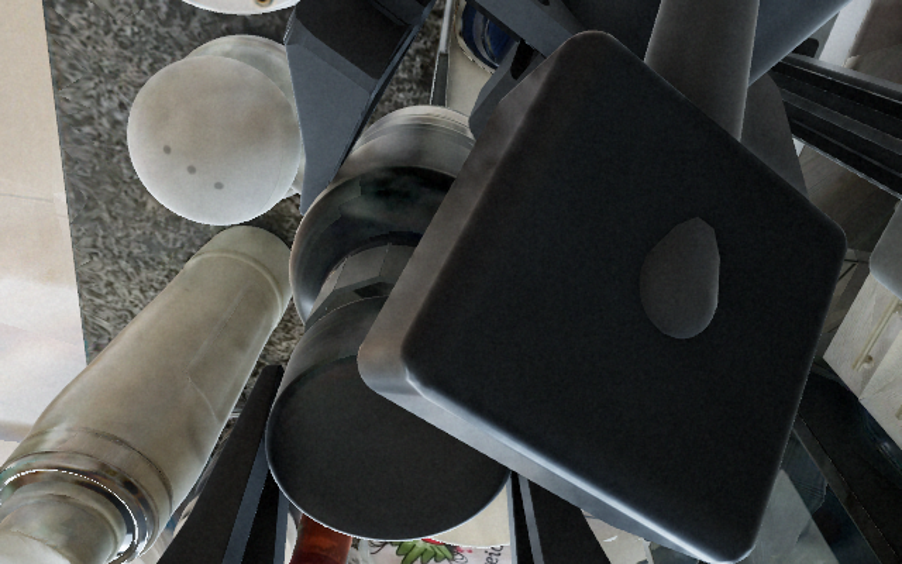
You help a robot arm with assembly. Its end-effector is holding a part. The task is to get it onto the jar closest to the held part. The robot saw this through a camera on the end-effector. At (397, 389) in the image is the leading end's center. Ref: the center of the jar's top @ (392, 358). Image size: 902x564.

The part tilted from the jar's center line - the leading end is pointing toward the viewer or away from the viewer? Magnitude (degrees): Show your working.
Leading end at (397, 389)
20 mm back along its center line: (393, 456)
If it were straight, that would be at (386, 456)
The difference has a component of 1.6 px toward the viewer
At about 4.06 px/mm, that's 1.6 / 4.06 = 0.4 mm
Its back end leans asin(0.4 / 20) = 1° that way, so its leading end points away from the viewer
=> 1° away

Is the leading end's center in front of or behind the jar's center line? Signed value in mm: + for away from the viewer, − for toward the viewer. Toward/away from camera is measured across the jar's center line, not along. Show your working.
Leading end at (397, 389), jar at (392, 358)
Gap along the axis ≈ 8.7 mm
Pushed straight on, it lands at (401, 365)
Its miss has a component of 5.4 px away from the viewer
Scale that way ≈ 3.64 px/mm
Offset = 5.4 / 3.64 = 1.5 mm
=> +1.5
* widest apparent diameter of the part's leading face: 219 px
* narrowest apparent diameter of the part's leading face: 178 px
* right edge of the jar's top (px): (482, 373)
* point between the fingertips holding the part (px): (397, 372)
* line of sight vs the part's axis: 37°
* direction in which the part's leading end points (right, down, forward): [-0.03, -0.46, 0.89]
